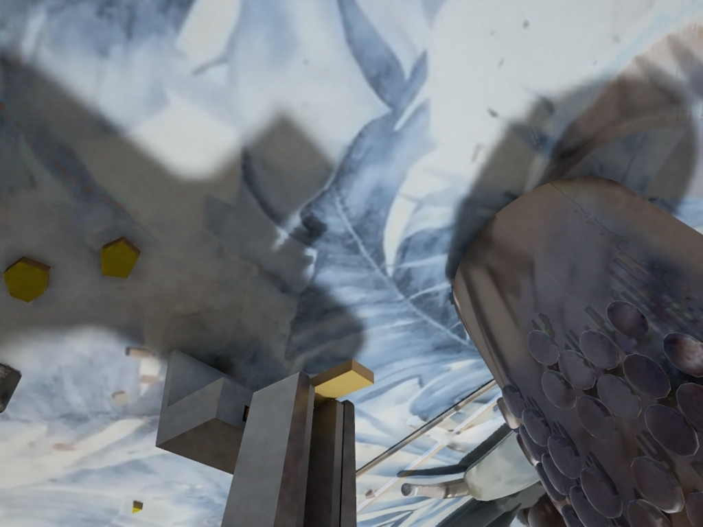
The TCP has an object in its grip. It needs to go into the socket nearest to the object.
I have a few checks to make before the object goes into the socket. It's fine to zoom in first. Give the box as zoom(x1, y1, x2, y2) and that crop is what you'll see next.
zoom(190, 370, 290, 470)
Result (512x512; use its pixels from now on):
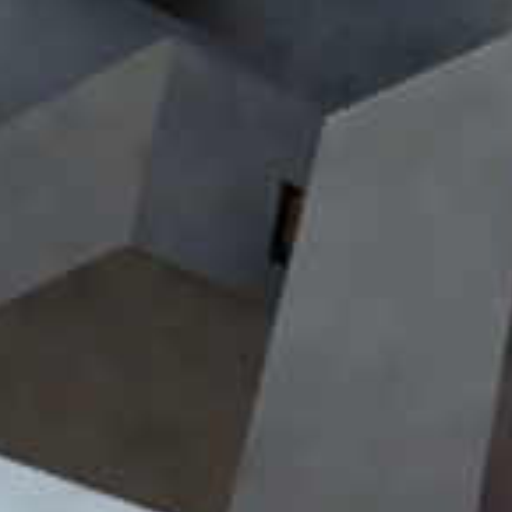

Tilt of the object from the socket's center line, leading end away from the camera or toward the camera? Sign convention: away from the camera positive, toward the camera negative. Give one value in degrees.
1

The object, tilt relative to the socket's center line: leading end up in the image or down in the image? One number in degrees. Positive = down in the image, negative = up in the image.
-1

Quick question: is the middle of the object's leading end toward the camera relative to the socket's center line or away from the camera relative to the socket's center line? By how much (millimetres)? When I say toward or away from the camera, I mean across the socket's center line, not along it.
3.1 mm toward

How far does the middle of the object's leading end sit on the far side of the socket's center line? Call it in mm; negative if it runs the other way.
-3.1
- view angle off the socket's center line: 44°
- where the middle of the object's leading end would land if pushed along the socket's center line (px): (304, 261)
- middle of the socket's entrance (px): (338, 248)
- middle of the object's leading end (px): (331, 248)
